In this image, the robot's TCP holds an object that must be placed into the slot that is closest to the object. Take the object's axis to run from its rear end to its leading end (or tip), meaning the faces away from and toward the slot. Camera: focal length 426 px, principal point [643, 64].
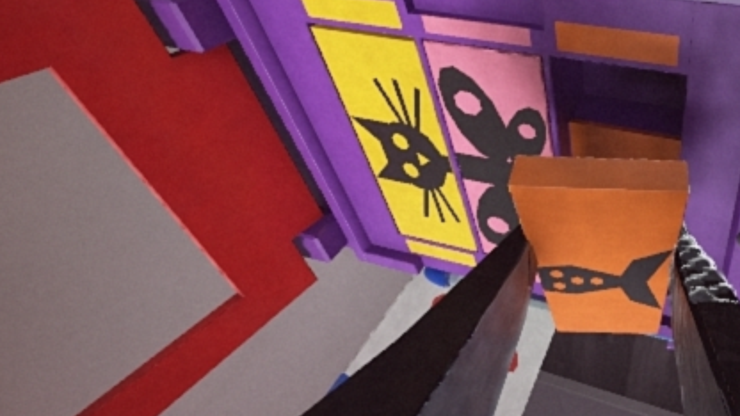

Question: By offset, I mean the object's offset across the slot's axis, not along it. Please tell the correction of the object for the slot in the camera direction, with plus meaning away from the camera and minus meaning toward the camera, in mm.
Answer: -2.6 mm
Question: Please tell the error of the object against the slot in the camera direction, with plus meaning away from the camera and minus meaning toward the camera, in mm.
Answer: +2.6 mm
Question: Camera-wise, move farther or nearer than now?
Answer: Nearer
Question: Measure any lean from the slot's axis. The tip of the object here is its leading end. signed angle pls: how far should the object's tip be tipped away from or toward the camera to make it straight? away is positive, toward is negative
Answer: +8.9°
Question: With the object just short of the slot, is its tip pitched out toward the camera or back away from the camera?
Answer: Out toward the camera
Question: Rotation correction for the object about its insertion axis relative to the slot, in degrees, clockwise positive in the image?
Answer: -2.6
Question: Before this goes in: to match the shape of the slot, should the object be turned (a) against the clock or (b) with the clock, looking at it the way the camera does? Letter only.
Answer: a
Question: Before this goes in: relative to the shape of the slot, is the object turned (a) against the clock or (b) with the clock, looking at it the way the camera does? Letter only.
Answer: b
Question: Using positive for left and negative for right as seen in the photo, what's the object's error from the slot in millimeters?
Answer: -2.1 mm
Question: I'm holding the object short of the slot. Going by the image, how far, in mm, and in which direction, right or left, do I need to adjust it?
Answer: 2.1 mm, left
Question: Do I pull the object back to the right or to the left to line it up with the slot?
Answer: left
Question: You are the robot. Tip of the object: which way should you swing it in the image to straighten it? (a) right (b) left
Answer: a
